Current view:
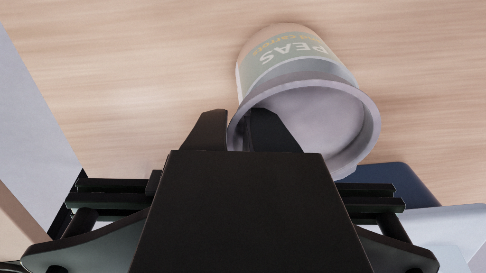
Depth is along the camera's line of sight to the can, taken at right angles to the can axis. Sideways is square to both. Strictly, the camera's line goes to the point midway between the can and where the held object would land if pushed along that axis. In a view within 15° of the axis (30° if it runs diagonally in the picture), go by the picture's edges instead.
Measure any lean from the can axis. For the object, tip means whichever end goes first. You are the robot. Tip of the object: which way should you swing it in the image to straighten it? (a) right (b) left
b
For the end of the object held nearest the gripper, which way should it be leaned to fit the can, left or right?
right
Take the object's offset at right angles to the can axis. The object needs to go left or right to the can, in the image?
Right
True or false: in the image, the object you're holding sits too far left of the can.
True
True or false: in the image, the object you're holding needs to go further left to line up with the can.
False
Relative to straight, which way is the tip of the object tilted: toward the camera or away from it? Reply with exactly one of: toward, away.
toward
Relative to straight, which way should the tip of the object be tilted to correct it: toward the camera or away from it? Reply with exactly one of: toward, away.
away
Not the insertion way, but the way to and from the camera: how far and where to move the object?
7 mm farther from the camera
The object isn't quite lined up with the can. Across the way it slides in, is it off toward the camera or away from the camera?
toward
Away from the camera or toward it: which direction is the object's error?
Toward the camera.
